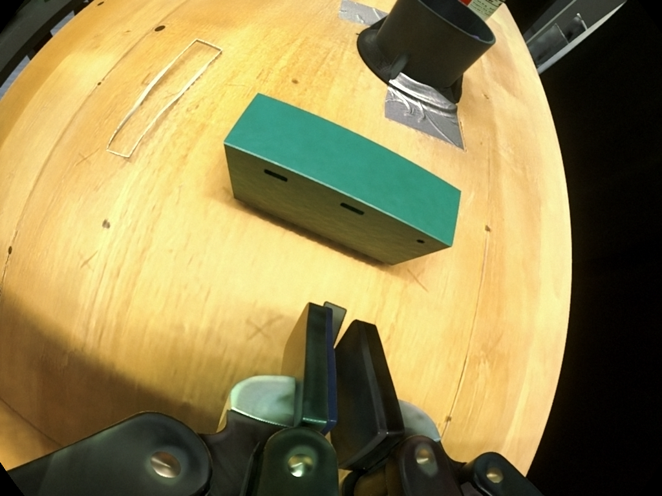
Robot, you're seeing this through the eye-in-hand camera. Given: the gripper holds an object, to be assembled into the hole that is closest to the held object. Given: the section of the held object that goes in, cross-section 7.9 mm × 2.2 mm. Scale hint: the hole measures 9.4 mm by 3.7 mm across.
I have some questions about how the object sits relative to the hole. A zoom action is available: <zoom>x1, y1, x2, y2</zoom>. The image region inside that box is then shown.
<zoom>290, 160, 470, 340</zoom>
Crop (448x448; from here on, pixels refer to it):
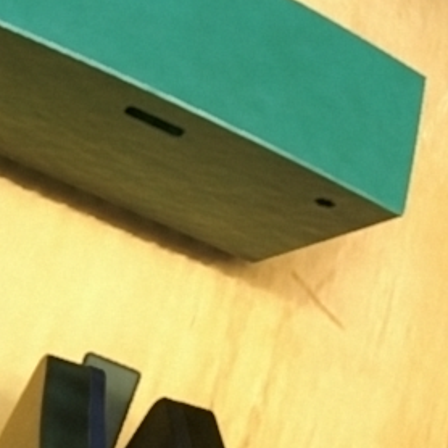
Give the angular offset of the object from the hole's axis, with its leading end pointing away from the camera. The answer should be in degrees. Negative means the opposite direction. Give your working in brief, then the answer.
If it were straight, the object would be seen about 85° from end-on
It's seen about 84° from end-on
Its back end leans 85 - 84 = 1° towards the camera, so its leading end points away from the camera
So: 1
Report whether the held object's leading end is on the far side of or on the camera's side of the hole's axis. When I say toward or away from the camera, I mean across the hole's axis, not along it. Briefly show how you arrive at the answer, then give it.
Leading end at [114, 360], hole at [154, 121]
Gap along the axis ≈ 34.6 mm
Pushed straight in, it lands at [194, 128]
Its miss has a component of 6.8 px towards the camera
Scale that way ≈ 2.98 px/mm
Offset = 6.8 / 2.98 = 2.3 mm
So: Camera's side
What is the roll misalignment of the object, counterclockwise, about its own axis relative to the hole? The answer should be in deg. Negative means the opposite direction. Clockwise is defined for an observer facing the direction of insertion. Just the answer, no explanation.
4
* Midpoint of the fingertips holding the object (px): [95, 443]
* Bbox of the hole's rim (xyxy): [121, 104, 187, 138]
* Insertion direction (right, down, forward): [0.33, -0.90, 0.28]
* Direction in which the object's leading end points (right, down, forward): [0.34, -0.89, 0.29]
